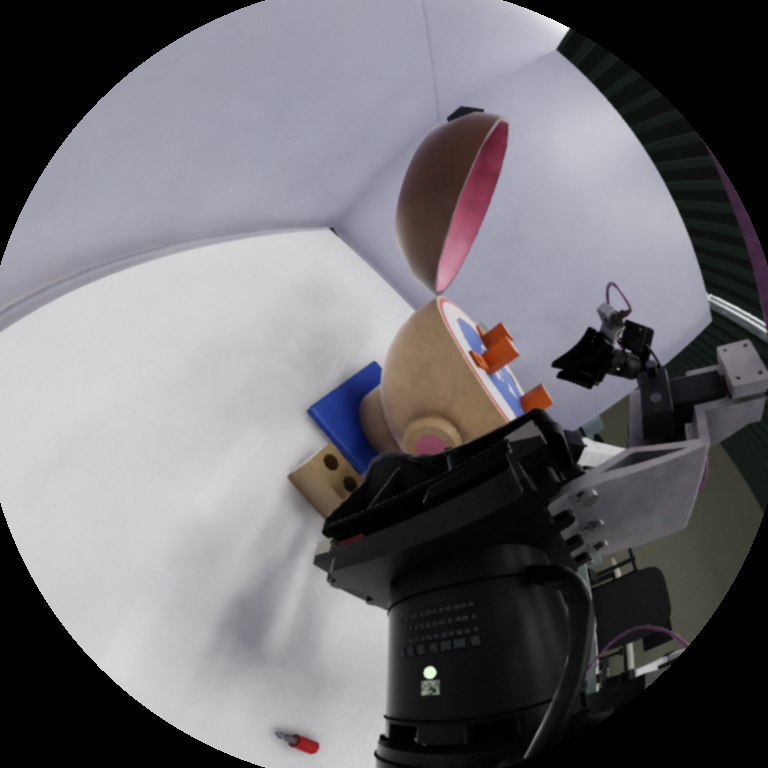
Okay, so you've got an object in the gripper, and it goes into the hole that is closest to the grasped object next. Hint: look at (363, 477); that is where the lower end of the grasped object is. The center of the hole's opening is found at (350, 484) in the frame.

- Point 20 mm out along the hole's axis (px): (367, 475)
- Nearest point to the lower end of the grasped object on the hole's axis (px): (366, 476)
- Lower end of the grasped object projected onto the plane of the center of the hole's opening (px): (346, 485)
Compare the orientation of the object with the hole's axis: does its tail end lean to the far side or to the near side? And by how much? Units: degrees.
3.7 deg to the far side
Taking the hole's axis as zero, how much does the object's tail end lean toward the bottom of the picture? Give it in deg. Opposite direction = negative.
+5.7
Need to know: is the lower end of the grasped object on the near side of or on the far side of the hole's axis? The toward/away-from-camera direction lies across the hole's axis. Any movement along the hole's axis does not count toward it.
Near side
